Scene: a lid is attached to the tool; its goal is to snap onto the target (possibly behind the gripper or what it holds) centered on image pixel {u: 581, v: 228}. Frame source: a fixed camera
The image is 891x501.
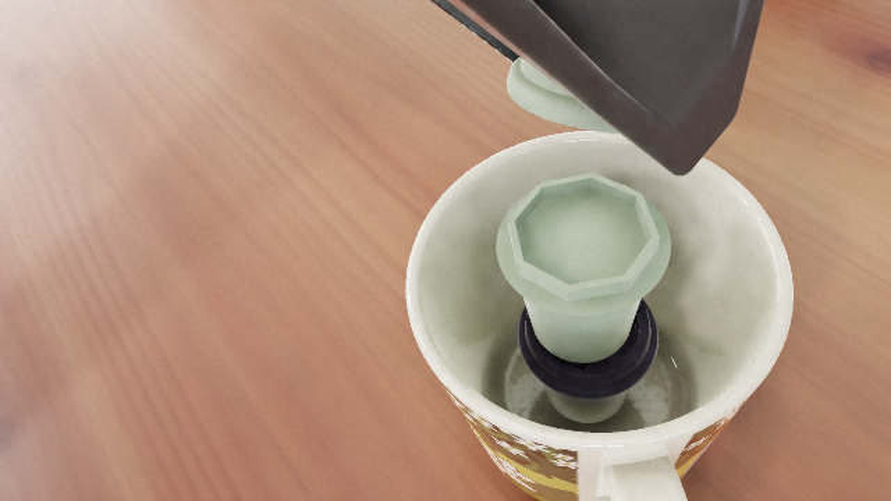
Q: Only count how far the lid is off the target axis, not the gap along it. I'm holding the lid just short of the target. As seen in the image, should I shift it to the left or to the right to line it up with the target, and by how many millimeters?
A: To the left, 5.2 mm
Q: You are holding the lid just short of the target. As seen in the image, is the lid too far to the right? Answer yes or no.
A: Yes
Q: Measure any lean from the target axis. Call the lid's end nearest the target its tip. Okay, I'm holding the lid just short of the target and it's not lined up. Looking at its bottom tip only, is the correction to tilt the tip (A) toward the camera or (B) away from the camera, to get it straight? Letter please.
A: B
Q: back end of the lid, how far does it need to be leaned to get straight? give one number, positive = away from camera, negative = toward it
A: -20.8°
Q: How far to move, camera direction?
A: 7.1 mm toward the camera.
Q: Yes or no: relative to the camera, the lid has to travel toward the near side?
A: Yes
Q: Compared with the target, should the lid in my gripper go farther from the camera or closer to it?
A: It should go closer to the camera.
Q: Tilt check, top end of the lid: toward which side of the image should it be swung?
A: Left
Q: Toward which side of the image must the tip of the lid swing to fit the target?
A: Right
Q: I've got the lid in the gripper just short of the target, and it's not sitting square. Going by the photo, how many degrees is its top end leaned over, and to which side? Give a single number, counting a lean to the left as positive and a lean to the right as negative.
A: -6.1°
